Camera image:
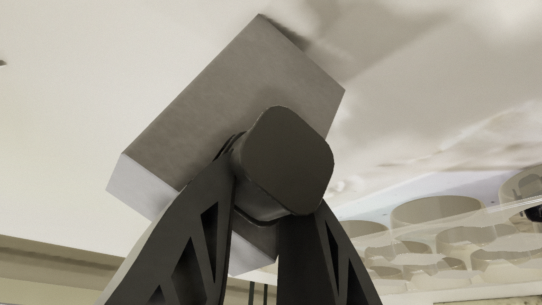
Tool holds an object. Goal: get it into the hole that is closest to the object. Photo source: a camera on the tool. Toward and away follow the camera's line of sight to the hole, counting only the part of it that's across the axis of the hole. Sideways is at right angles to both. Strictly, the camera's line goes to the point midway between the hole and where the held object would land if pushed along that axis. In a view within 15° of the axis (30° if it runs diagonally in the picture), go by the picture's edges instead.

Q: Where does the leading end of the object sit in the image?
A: (254, 178)
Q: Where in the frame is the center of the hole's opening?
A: (252, 175)
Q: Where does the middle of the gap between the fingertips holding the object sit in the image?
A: (273, 159)
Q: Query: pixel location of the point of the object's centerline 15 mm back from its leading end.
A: (280, 164)
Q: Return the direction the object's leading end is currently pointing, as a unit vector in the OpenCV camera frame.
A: [-0.53, 0.33, 0.78]
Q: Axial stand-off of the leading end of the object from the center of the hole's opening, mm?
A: 14.2 mm
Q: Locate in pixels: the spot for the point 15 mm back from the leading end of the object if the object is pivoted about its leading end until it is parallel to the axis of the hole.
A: (279, 159)
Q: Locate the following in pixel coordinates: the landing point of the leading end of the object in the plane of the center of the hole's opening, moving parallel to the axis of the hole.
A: (234, 193)
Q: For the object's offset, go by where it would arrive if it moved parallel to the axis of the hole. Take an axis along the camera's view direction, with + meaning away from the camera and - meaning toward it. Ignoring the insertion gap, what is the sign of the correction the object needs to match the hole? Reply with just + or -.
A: +
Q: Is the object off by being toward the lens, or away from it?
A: Toward the lens, 11.0 mm.
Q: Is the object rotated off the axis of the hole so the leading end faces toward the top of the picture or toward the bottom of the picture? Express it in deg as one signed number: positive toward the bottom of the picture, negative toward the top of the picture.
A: -4
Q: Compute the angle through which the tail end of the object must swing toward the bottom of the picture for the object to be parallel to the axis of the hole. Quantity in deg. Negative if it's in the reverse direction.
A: -4
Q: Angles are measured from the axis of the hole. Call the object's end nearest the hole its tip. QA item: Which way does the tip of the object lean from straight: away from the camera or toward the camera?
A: The tip leans 4° away from the camera.
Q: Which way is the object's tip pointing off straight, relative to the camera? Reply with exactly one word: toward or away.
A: away
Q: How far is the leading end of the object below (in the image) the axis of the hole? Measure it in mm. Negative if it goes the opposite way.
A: +1.4
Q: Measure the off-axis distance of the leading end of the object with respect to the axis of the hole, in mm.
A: 11.1 mm
